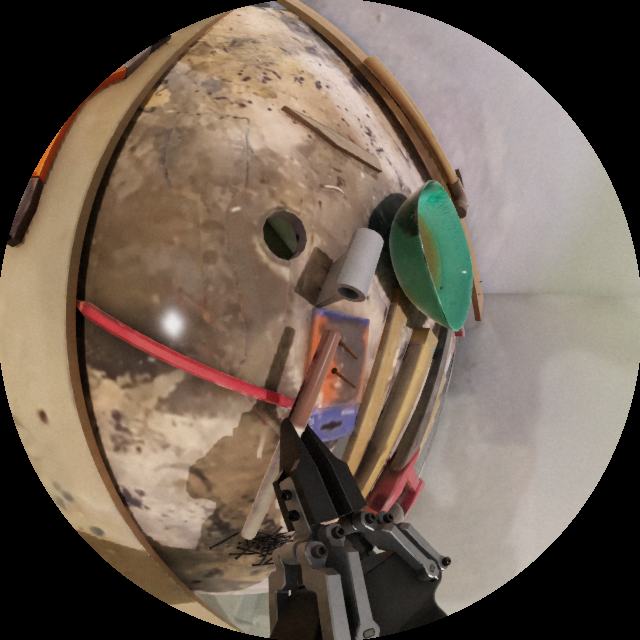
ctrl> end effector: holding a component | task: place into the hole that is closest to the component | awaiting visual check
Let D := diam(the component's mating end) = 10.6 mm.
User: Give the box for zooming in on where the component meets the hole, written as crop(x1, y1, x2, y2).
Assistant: crop(270, 230, 420, 380)
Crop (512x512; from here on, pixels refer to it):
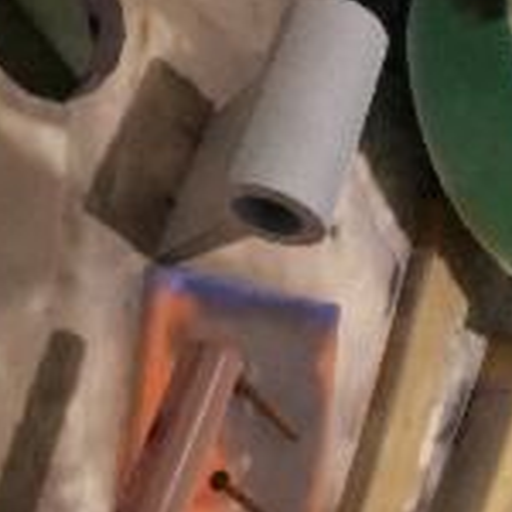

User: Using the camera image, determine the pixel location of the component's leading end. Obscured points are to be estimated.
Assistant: (216, 346)

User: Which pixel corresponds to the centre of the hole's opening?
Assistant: (267, 216)

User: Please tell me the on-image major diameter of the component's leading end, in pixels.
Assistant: 60 px

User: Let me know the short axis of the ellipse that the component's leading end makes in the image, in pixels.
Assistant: 8 px

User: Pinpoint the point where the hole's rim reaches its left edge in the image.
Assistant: (231, 202)

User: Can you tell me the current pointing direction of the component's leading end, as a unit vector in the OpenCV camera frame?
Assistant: [0.37, -0.92, 0.16]

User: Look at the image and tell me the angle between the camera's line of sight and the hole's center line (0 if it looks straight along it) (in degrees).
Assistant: 66°

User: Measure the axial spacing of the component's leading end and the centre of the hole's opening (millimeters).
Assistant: 24.6 mm

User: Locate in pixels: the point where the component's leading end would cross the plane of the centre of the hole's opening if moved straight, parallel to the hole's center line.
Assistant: (265, 215)

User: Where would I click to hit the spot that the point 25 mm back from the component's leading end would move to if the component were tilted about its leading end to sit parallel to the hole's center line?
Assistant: (159, 491)

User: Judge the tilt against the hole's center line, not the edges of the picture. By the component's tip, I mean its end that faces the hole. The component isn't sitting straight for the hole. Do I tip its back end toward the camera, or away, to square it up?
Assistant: Toward

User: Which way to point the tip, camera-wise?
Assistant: Away from the camera.
